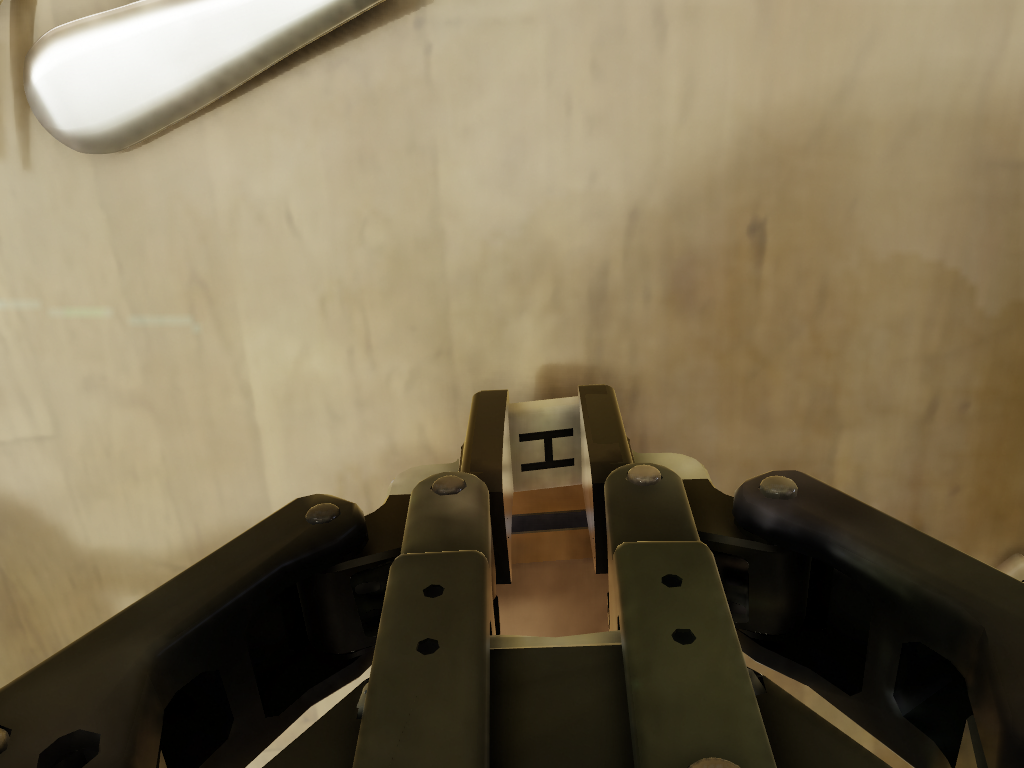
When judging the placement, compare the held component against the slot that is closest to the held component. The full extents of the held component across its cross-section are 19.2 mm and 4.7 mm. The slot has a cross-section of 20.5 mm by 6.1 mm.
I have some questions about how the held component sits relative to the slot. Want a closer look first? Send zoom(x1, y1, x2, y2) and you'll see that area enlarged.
zoom(450, 350, 680, 580)
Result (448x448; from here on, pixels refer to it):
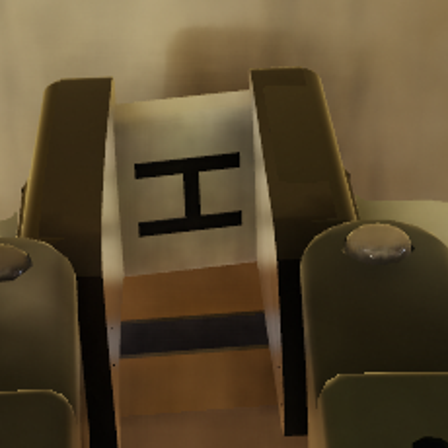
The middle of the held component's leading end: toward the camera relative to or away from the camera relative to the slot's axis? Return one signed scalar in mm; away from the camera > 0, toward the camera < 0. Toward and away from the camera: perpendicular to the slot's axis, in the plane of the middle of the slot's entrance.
1
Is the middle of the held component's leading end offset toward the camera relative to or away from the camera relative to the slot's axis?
away
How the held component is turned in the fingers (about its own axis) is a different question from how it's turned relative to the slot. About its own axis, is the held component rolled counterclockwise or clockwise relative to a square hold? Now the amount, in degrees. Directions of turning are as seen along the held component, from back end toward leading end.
counterclockwise, 7.7°
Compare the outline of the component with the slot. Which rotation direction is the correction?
Clockwise
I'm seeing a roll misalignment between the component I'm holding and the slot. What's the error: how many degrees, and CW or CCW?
4.4° CCW
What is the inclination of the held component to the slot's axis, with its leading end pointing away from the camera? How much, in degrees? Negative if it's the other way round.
1.1
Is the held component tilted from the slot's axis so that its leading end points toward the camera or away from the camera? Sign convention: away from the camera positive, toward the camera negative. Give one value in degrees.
1.1
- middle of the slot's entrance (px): (195, 334)
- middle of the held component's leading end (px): (188, 262)
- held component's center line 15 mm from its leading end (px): (181, 141)
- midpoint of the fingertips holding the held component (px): (184, 154)
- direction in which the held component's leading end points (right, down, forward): [0.06, 0.91, 0.42]
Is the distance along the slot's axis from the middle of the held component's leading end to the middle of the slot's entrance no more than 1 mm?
no
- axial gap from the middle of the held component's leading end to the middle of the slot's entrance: 9 mm
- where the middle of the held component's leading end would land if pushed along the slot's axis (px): (191, 329)
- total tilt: 1.1°
